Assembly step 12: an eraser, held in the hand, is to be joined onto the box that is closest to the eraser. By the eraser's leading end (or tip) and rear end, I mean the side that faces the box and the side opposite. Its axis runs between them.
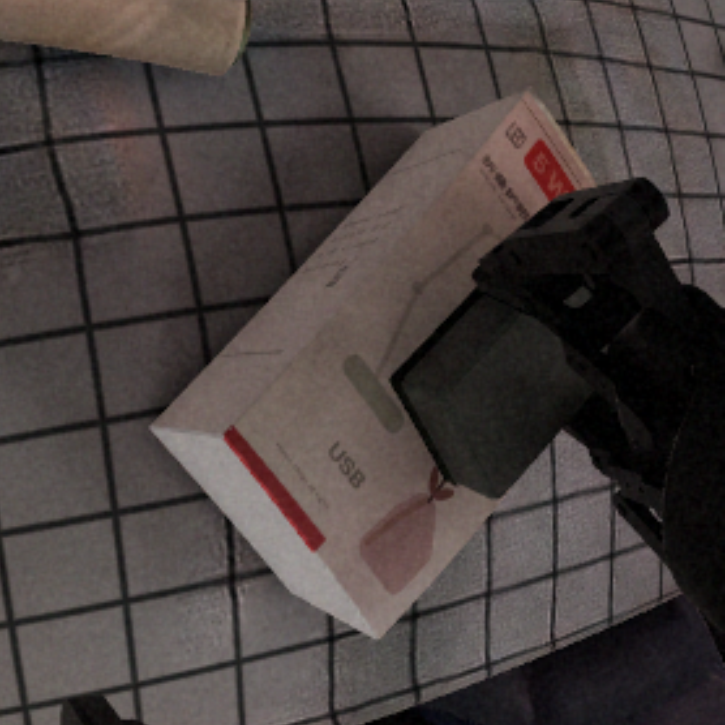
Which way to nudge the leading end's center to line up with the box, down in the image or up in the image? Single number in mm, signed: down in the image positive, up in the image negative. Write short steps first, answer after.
Leading end at (509, 333), box at (480, 346)
Gap along the axis ≈ 7.7 mm
Pushed straight on, it lands at (496, 334)
Its miss has a component of 12.1 px up in the image
Scale that way ≈ 2.77 px/mm
Offset = 12.1 / 2.77 = 4.4 mm
=> 4.4
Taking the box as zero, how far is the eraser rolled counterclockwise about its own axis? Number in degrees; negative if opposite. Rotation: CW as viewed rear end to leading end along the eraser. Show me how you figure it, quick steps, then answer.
Across its leading end, its midline runs from (481, 279) to (533, 384)
Matched to the box, that would run from (479, 281) to (535, 383)
So it's rolled about 2° clockwise
=> -2
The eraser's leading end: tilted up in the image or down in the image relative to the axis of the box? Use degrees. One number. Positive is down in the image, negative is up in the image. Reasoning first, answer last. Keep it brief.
Leading end at (509, 333)
20 mm back along its center line: (546, 339)
If it were straight, that would be at (545, 332)
The difference has a component of 7.9 px down in the image
At about 2.97 px/mm, that's 7.9 / 2.97 = 2.7 mm
Its rear end leans asin(2.7 / 20) = 8° that way, so its leading end points up in the image
=> -8
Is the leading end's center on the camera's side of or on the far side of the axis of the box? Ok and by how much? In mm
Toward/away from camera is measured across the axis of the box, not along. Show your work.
Leading end at (509, 333), box at (480, 346)
Gap along the axis ≈ 7.7 mm
Pushed straight on, it lands at (496, 334)
Its miss has a component of 16.6 px away from the camera
Scale that way ≈ 1.95 px/mm
Offset = 16.6 / 1.95 = 8.5 mm
=> 8.5 mm to the far side
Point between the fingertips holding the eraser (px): (532, 331)
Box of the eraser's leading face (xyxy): [386, 193, 607, 482]
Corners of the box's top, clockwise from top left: (531, 83), (655, 283), (382, 646), (216, 440)
